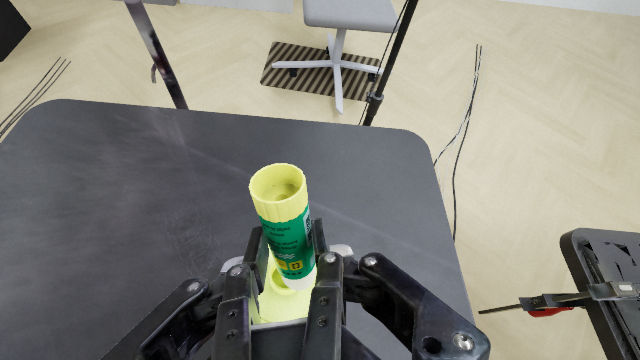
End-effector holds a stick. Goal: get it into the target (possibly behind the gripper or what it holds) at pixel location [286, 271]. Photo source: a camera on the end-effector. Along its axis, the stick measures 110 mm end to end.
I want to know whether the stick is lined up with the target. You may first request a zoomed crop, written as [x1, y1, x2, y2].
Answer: [210, 170, 370, 330]
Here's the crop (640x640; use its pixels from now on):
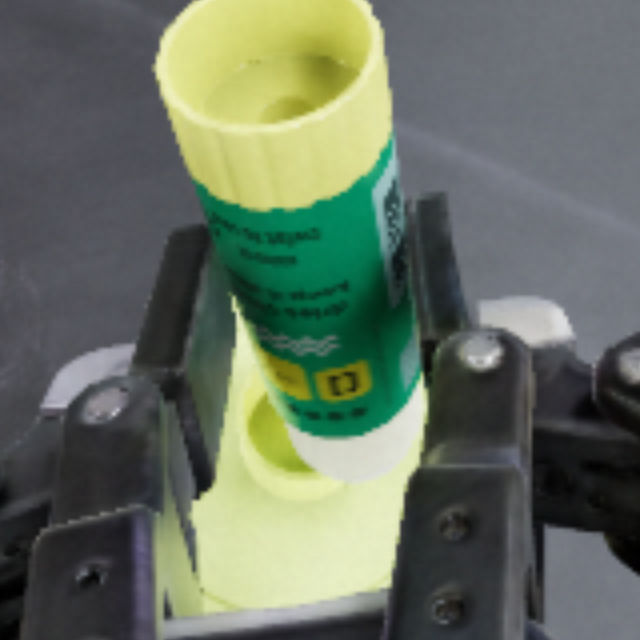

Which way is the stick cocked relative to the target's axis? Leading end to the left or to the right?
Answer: right

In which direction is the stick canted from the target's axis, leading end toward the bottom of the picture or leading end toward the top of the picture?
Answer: down

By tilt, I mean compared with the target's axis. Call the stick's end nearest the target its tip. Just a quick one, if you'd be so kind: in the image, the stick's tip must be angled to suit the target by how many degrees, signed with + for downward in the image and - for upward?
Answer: -13.4°

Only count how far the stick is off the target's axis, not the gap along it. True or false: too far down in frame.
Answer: True

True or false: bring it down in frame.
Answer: False

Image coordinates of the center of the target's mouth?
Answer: [306, 407]

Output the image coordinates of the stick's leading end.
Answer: [357, 423]

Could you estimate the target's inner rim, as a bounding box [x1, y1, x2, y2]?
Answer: [242, 345, 368, 473]

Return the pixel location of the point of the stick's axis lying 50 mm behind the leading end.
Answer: [326, 290]

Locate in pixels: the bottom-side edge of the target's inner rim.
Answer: [302, 474]

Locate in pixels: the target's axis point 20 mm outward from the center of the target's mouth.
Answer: [308, 385]

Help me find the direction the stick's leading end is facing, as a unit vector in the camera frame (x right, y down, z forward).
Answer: [0.05, 0.71, 0.71]

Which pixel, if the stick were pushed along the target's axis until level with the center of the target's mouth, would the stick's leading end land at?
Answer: [352, 443]
